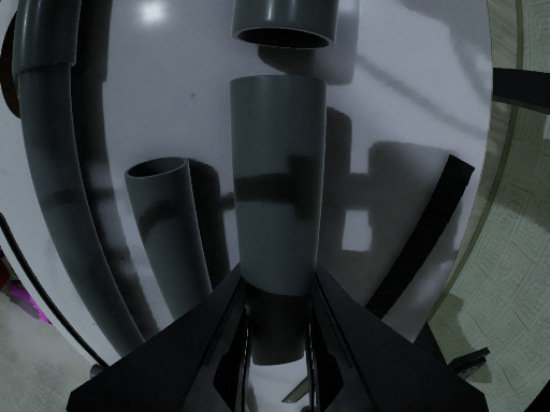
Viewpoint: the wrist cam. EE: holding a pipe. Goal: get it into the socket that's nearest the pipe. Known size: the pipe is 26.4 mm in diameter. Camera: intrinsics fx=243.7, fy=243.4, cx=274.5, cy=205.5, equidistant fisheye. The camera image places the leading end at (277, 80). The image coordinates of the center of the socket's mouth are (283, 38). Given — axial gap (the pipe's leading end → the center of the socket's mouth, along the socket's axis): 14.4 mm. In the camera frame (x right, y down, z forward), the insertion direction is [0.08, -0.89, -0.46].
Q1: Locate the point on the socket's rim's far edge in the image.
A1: (282, 46)

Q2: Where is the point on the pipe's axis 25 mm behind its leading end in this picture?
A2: (278, 167)

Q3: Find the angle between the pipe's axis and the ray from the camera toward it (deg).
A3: 84

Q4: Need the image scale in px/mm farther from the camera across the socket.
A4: 0.6

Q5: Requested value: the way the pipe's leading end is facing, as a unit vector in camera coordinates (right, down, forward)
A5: [-0.01, -0.92, -0.40]

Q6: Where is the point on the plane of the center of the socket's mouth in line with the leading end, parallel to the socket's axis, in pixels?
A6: (282, 31)

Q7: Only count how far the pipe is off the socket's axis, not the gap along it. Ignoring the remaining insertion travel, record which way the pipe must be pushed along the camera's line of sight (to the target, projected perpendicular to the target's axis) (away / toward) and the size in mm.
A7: Away, 10.6 mm

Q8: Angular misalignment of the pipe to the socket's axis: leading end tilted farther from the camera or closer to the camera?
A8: farther

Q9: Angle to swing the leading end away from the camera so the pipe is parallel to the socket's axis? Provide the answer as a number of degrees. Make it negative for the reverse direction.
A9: -4

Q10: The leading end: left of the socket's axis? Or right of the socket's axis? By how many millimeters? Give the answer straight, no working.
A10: 0.4 mm left
